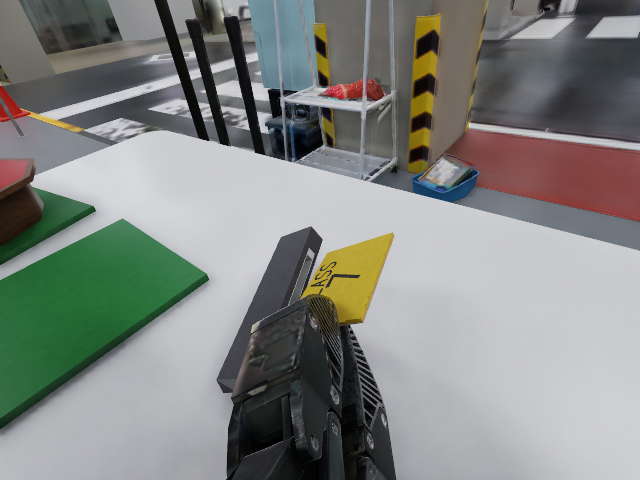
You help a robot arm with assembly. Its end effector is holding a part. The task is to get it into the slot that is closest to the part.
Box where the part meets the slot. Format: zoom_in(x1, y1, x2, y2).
zoom_in(240, 180, 460, 400)
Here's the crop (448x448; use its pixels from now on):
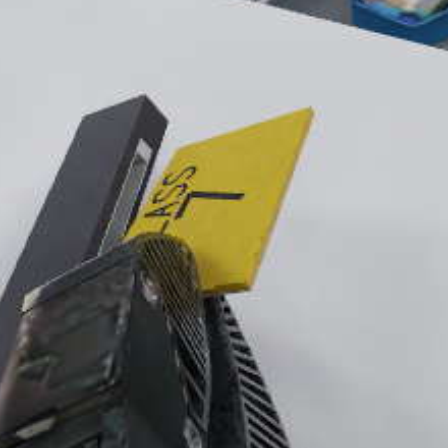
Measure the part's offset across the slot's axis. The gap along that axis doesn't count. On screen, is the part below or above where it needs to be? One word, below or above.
above
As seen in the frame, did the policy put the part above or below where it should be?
Above
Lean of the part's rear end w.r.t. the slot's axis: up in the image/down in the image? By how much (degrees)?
Up, 0.8°
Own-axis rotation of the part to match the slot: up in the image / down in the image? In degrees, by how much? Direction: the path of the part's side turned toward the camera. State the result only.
Down, 12.7°
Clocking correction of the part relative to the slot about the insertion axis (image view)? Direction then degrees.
CCW 12.7 deg
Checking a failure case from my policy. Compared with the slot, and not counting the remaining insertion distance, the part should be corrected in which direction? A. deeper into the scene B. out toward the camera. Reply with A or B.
B
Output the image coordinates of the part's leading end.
(138, 221)
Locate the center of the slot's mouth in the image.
(109, 249)
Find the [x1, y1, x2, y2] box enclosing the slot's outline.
[60, 151, 147, 372]
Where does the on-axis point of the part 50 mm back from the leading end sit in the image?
(285, 185)
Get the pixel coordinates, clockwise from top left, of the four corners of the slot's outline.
(137, 151), (147, 162), (74, 372), (60, 361)
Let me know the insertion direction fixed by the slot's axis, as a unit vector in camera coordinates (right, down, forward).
[-0.78, 0.25, 0.57]
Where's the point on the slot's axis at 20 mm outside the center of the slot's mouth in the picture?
(160, 239)
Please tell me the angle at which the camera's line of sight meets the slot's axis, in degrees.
48.2°
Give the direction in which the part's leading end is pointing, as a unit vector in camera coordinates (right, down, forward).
[-0.78, 0.27, 0.57]
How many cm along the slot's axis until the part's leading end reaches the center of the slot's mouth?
1.1 cm
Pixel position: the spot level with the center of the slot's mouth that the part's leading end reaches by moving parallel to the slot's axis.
(112, 227)
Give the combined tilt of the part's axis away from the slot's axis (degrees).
0.9°
